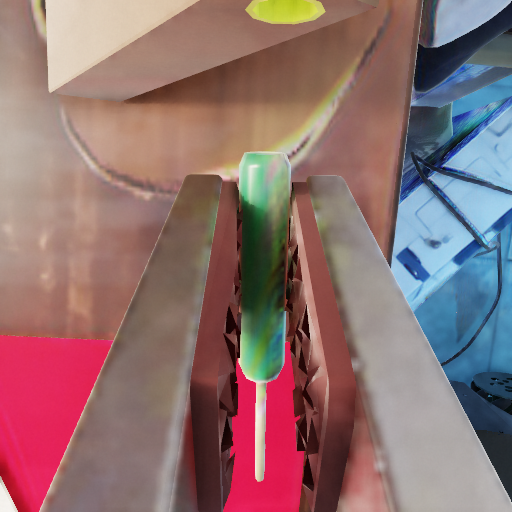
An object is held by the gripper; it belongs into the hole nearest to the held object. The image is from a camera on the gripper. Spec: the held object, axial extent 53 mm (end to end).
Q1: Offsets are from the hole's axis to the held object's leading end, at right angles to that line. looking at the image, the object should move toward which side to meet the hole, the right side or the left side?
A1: the right side
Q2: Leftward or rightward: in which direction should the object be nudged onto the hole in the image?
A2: Rightward
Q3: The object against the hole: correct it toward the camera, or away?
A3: away
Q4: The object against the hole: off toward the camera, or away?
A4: toward the camera
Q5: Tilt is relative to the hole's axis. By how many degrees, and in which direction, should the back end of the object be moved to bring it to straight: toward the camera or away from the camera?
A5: 9°, toward the camera
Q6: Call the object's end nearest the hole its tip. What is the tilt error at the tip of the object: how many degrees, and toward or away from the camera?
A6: 9° toward the camera
